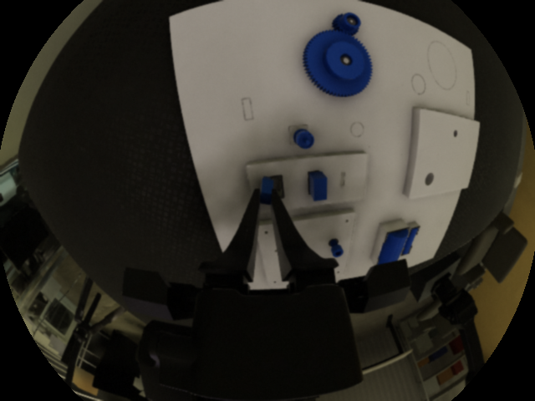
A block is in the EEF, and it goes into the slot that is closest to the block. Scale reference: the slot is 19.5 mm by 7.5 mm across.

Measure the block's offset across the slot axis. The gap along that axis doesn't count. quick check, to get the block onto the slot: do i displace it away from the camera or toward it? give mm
away from the camera, 3.8 mm
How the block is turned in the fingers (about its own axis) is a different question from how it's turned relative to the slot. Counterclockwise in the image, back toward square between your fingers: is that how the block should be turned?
Yes
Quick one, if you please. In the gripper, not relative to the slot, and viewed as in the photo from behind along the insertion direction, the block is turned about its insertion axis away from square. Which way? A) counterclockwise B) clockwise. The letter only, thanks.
B
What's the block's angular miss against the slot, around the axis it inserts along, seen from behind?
19 degrees clockwise
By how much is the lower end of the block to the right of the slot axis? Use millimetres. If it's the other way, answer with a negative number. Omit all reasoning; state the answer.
-10.7
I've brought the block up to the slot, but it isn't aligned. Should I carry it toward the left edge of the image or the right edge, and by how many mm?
The right edge, 10.7 mm
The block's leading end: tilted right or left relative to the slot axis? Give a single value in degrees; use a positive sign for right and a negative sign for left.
-1
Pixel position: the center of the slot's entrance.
(277, 187)
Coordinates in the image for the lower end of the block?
(265, 185)
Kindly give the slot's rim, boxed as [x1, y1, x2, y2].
[271, 177, 282, 197]
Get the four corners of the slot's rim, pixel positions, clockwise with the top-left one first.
(271, 178), (280, 177), (282, 196), (274, 197)
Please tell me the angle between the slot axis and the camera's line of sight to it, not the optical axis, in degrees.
25 degrees
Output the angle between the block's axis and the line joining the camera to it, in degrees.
23 degrees
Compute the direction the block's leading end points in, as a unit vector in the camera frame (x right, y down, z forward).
[-0.04, -0.46, 0.89]
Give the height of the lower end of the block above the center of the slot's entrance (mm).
1.6 mm
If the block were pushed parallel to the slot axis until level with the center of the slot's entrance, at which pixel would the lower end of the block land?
(265, 185)
